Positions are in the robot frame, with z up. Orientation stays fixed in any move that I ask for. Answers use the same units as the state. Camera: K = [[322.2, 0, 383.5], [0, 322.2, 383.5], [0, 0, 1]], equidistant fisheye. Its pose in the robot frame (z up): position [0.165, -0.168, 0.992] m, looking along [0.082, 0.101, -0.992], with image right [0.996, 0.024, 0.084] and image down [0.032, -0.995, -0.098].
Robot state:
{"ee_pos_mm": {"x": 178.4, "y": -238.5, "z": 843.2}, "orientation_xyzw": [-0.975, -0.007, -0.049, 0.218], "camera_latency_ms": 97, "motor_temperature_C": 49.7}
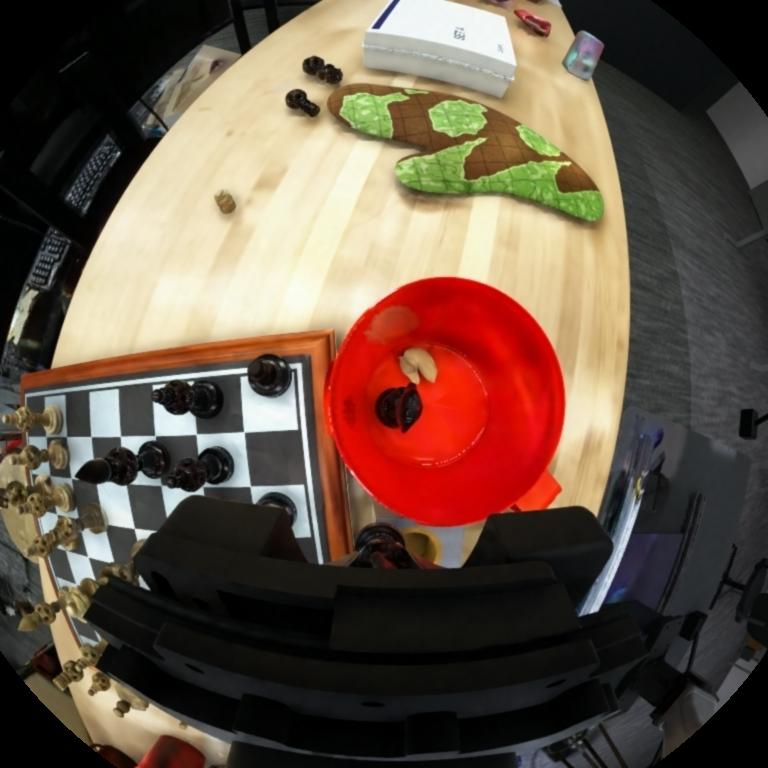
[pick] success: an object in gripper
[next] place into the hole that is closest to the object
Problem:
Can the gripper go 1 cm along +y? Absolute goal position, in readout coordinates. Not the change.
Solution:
{"x": 178.4, "y": -228.5, "z": 843.2}
